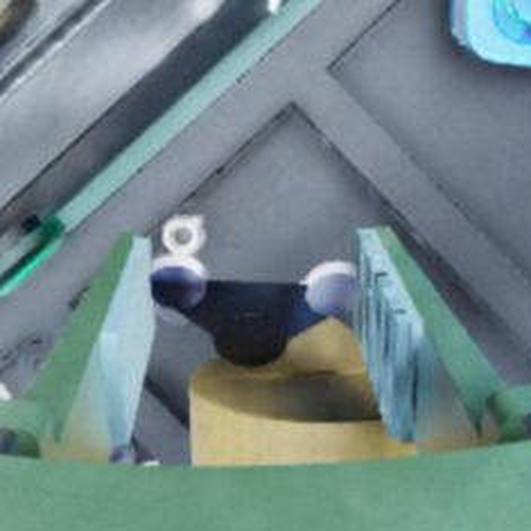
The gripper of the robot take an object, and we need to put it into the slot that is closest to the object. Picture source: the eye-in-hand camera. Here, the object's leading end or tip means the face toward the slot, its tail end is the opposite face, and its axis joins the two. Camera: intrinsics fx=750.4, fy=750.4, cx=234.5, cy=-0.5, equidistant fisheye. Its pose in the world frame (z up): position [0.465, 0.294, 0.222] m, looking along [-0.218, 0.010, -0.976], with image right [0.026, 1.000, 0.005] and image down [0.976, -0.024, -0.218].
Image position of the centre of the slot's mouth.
[338, 371]
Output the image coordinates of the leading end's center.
[247, 365]
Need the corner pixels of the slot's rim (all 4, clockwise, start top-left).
[244, 373], [427, 361], [431, 366], [244, 379]
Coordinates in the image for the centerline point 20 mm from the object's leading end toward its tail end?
[254, 301]
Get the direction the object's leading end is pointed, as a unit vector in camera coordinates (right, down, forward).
[-0.07, 0.96, 0.29]
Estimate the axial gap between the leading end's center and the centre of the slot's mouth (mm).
3 mm
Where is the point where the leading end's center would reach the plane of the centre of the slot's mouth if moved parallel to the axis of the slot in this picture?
[248, 378]
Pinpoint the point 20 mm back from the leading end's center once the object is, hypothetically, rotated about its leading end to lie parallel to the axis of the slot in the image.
[245, 283]
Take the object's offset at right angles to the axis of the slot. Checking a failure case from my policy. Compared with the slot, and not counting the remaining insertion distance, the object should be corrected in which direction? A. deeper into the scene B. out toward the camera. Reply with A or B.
A
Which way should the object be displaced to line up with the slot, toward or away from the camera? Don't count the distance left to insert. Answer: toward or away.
away
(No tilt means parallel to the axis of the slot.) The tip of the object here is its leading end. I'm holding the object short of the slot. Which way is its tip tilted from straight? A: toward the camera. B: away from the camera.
B
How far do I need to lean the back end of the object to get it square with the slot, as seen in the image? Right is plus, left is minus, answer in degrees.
-7°
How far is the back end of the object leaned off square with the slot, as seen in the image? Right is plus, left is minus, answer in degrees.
7°
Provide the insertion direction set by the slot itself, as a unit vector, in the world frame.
[1.00, 0.00, 0.00]
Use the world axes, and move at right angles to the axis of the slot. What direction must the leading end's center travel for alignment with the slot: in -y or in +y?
+y
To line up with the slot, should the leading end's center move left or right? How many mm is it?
Right, 21 mm
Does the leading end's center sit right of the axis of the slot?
No
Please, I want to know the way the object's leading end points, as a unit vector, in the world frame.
[0.87, -0.09, -0.49]
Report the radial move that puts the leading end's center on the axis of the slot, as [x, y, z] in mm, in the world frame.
[0.0, 21.3, -2.0]
